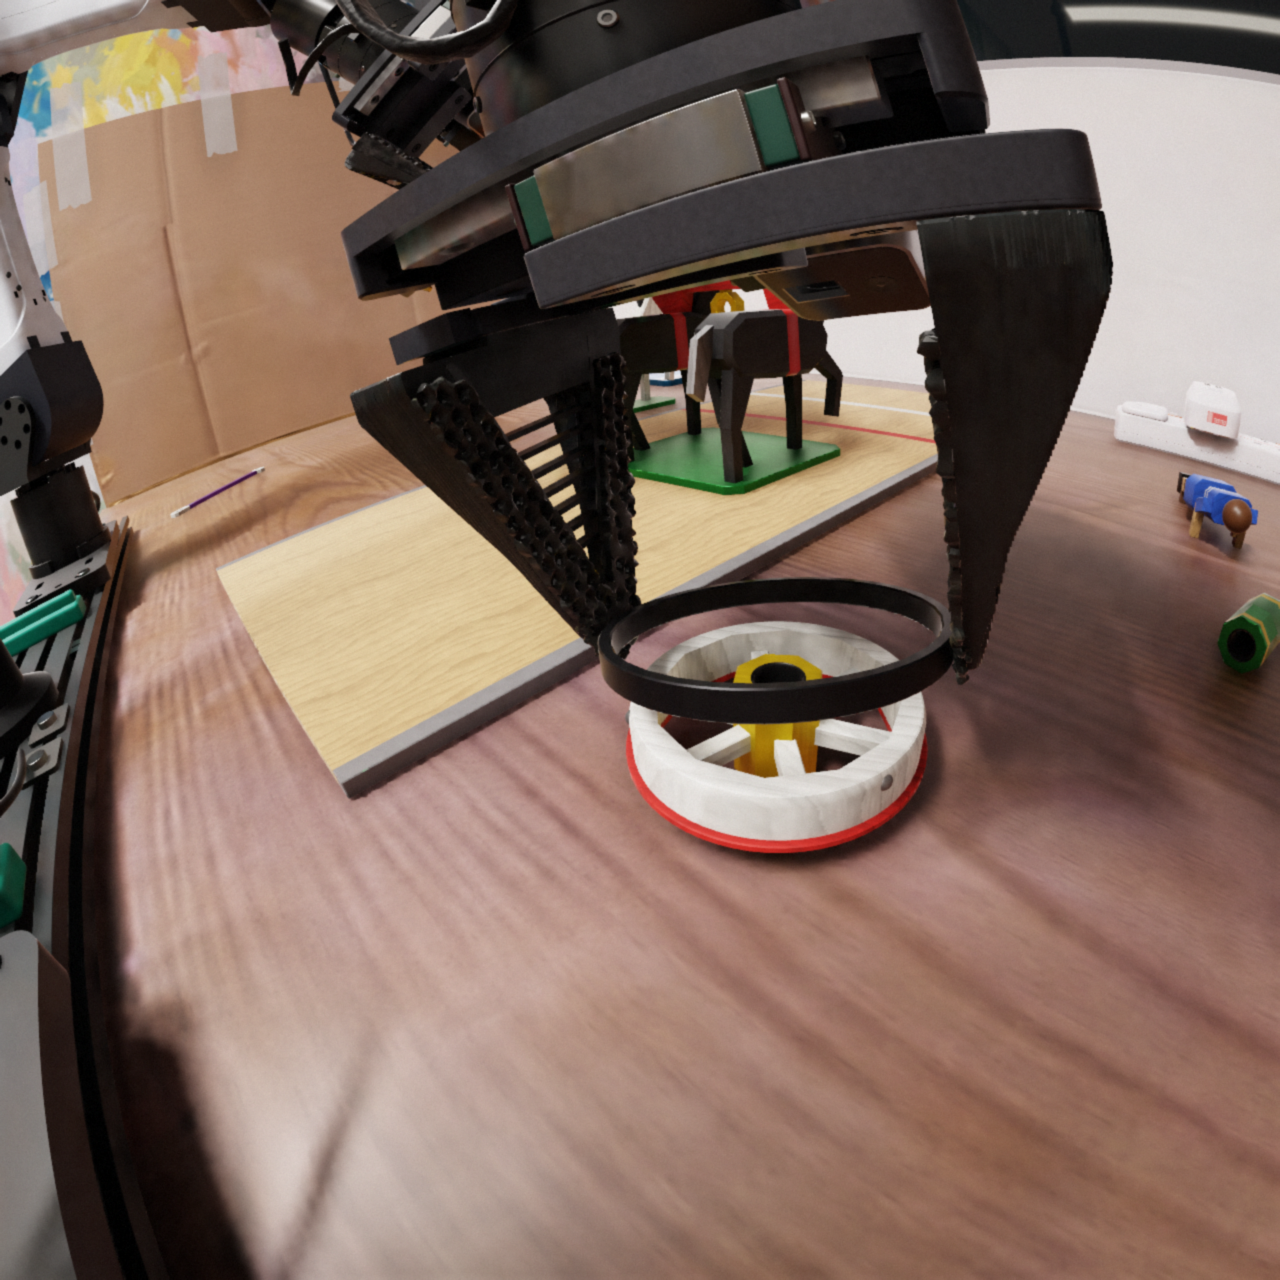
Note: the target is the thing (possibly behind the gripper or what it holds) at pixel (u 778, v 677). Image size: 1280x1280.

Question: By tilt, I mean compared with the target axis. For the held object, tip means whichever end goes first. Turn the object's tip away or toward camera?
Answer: away
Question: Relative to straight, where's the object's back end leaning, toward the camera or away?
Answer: It's leaning away from the camera.
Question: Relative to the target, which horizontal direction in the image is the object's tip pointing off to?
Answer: Right
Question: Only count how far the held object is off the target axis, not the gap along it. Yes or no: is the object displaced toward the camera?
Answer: Yes
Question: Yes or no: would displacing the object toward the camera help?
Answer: No
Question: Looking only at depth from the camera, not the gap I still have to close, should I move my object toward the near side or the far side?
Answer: Toward the far side.
